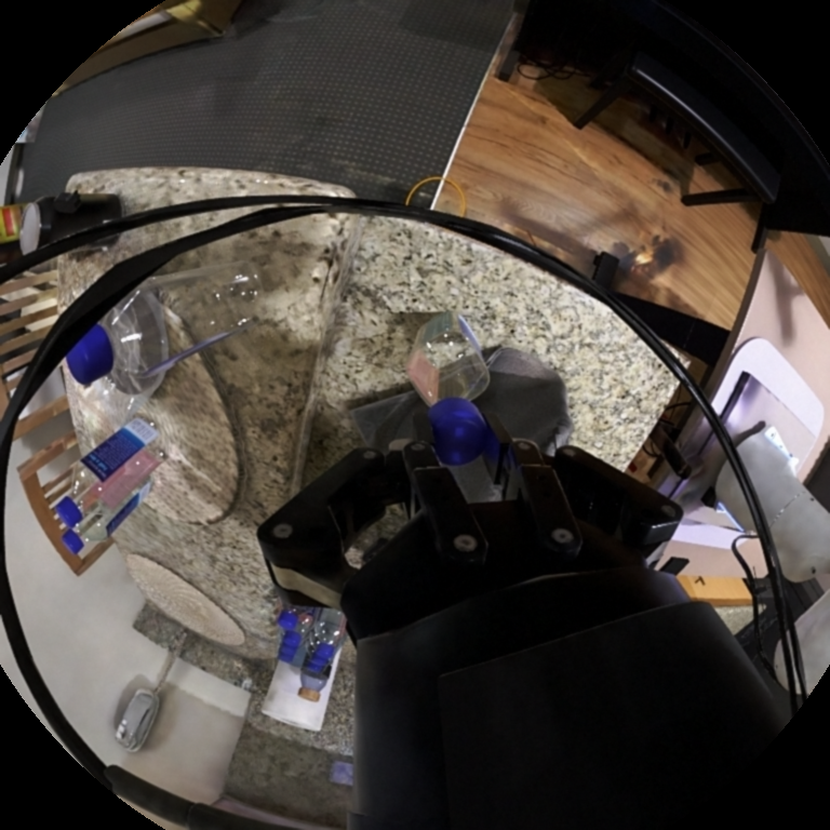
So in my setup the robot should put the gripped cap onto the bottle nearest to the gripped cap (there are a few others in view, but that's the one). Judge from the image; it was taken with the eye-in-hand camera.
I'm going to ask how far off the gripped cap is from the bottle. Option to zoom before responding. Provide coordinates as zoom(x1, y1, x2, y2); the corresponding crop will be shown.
zoom(340, 310, 510, 480)
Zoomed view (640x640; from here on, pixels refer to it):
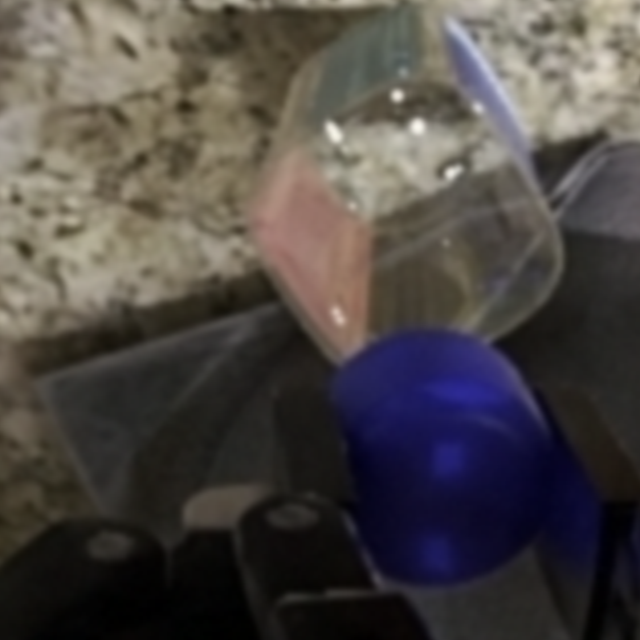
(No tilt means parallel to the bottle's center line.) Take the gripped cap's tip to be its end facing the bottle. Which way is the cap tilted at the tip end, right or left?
Left
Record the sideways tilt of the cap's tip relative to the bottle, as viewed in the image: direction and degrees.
Left, 9°
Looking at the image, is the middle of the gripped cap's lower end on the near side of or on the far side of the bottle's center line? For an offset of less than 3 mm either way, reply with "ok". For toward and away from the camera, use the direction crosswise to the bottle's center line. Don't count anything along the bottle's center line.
near side
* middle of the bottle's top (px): (405, 323)
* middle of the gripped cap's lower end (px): (422, 431)
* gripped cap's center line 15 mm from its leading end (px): (441, 482)
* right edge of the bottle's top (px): (473, 323)
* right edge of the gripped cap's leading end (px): (530, 424)
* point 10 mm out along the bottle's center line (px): (404, 345)
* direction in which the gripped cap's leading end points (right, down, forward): [-0.07, -0.42, 0.91]
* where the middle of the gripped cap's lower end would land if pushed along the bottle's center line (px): (420, 272)
